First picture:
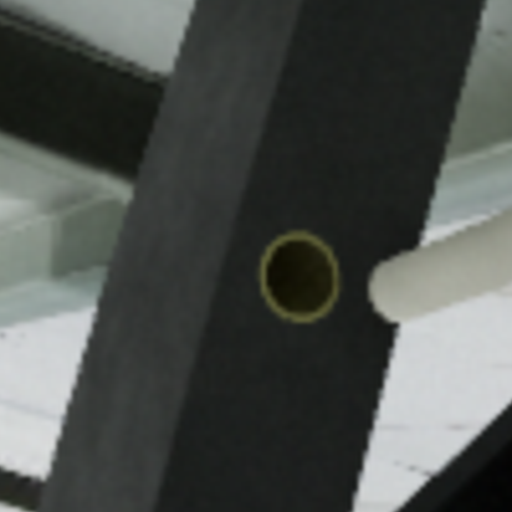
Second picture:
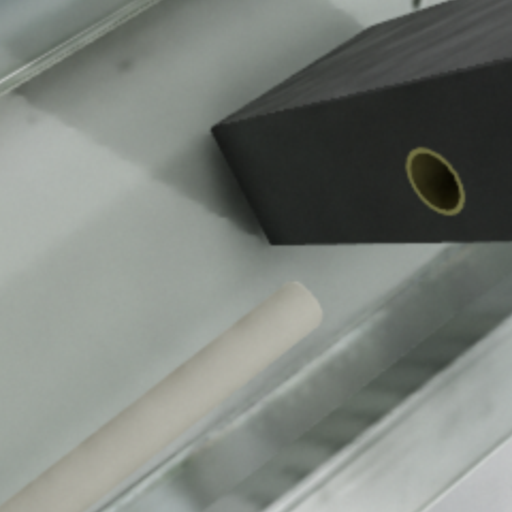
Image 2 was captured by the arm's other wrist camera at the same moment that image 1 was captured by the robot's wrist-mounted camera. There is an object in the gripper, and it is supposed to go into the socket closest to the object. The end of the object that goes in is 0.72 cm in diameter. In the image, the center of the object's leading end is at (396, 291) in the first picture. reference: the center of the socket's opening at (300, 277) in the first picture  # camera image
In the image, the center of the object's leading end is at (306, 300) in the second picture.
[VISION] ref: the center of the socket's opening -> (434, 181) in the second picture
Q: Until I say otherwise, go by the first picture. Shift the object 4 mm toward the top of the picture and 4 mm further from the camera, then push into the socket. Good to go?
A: Not yet. Tilt the object's rear end 6° toward the bottom of the picture, pivoting on its leading end. Then make that move, and guide it straight in.
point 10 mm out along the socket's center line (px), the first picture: (337, 269)
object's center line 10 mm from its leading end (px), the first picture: (438, 275)
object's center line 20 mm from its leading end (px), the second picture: (192, 390)
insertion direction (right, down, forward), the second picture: [0.79, -0.54, 0.29]
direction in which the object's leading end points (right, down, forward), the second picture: [0.78, -0.59, 0.21]
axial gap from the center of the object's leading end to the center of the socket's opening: 30 mm
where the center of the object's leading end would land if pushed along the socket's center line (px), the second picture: (462, 189)
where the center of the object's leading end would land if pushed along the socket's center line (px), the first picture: (278, 312)
